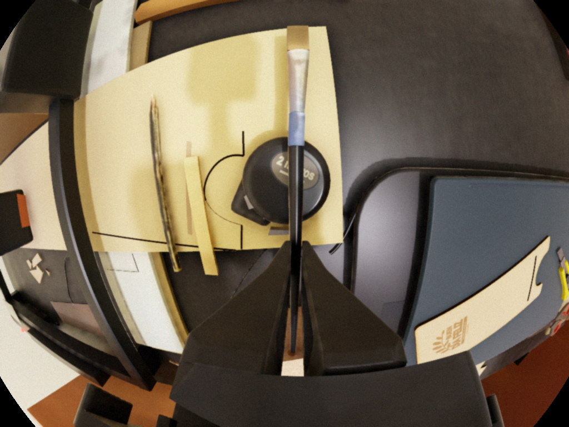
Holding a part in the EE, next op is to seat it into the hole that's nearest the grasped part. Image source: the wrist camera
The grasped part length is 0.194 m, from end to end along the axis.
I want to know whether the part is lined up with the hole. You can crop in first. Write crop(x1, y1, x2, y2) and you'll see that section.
crop(230, 280, 330, 380)
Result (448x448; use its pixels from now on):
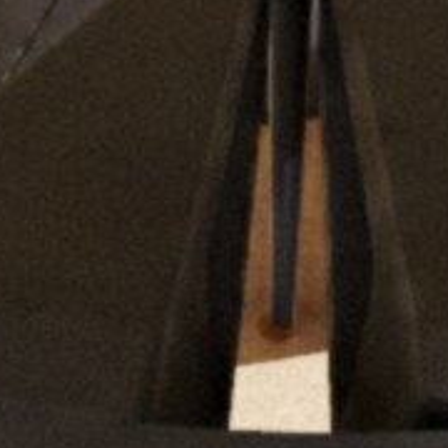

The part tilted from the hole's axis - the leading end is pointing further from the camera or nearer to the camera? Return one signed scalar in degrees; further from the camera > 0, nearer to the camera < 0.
-2

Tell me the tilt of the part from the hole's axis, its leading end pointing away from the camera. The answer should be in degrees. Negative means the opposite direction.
-2

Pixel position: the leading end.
[282, 321]

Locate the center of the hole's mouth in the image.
[278, 326]

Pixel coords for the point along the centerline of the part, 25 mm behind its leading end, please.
[287, 200]

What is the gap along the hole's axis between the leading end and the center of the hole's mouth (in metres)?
0.0012 m

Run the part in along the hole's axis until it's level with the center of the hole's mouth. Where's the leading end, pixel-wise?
[282, 326]

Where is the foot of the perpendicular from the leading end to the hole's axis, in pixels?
[278, 321]
